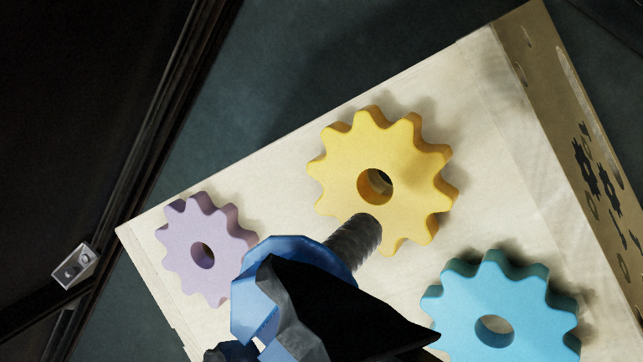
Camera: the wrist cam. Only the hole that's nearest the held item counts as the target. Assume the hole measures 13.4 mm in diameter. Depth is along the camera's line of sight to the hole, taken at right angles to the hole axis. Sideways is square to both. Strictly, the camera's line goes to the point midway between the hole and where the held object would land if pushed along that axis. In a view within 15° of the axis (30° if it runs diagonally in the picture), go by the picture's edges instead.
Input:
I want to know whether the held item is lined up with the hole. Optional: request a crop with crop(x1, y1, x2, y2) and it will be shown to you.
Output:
crop(290, 110, 450, 270)
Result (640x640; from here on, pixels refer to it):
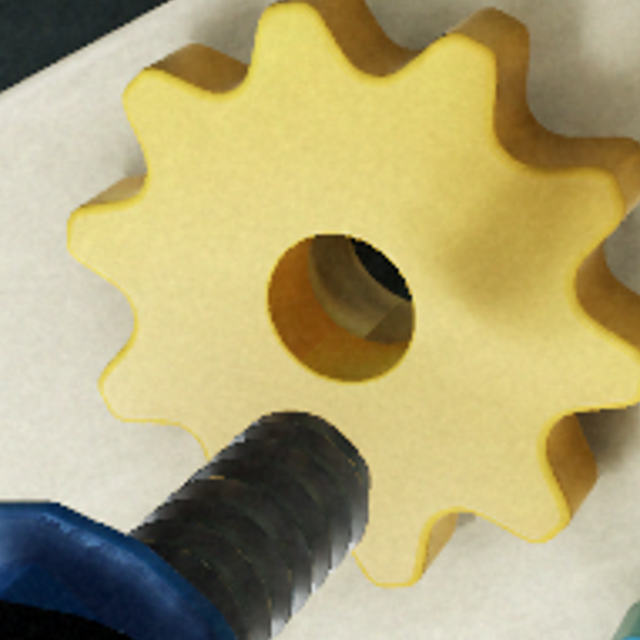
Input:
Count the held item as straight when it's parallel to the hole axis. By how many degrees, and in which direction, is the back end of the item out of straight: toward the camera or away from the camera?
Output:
3°, toward the camera
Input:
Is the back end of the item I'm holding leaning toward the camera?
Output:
Yes.
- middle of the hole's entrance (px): (339, 308)
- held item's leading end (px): (306, 469)
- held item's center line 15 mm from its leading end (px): (233, 542)
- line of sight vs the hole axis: 30°
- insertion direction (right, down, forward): [0.45, -0.34, 0.83]
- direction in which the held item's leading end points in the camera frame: [0.43, -0.29, 0.86]
